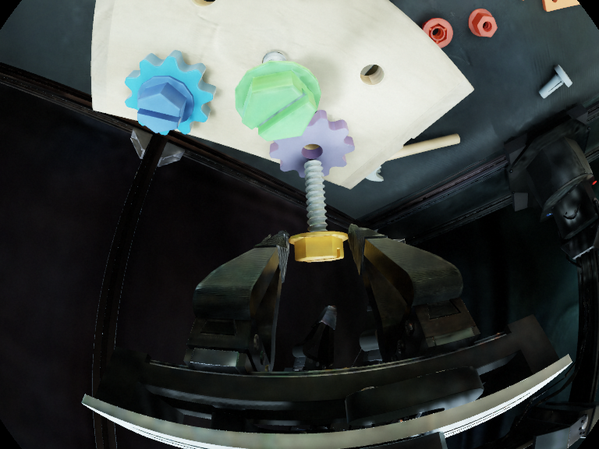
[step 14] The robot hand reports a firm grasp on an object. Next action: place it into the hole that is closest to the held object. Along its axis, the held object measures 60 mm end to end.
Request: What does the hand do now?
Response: Tilt the object's back end 14 degrees towards the camera, pivoting on its leading end. Shift the object 4.4 mm towards the camera. Then push it straight in.
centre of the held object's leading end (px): [312, 163]
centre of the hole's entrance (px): [312, 151]
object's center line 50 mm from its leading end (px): [317, 242]
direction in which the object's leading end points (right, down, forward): [-0.04, -0.97, 0.24]
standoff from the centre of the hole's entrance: 6.2 mm
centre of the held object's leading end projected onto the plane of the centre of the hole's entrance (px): [312, 156]
